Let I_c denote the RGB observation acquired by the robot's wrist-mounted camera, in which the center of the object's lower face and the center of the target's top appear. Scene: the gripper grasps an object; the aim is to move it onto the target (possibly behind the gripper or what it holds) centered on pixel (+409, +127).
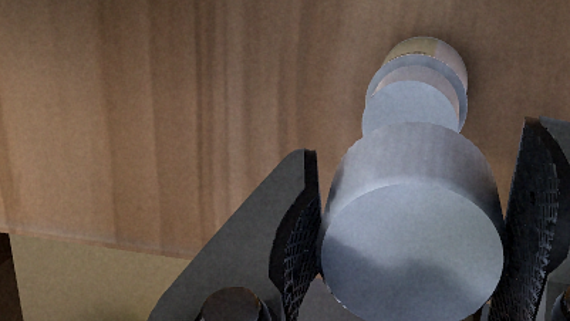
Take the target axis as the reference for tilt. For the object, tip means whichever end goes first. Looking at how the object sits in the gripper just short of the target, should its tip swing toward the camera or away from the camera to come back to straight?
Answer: Its tip should swing 5° away from the camera.
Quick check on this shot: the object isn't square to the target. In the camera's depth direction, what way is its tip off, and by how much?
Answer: Toward the camera, 5°
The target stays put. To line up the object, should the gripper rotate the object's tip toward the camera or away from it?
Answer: Rotate the tip 5° away from the camera.
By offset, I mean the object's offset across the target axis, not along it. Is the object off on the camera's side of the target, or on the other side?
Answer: the camera's side
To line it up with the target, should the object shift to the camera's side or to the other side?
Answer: the other side
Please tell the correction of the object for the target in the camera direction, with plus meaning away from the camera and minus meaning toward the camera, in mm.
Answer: +8 mm
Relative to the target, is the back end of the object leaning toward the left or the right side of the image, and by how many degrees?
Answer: Toward the right side, 5 degrees
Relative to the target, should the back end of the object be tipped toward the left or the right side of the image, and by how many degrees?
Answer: Toward the left side, 5 degrees
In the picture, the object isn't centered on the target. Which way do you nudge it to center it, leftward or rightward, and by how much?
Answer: Leftward, 6 mm
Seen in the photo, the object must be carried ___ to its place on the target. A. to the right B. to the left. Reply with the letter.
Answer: B
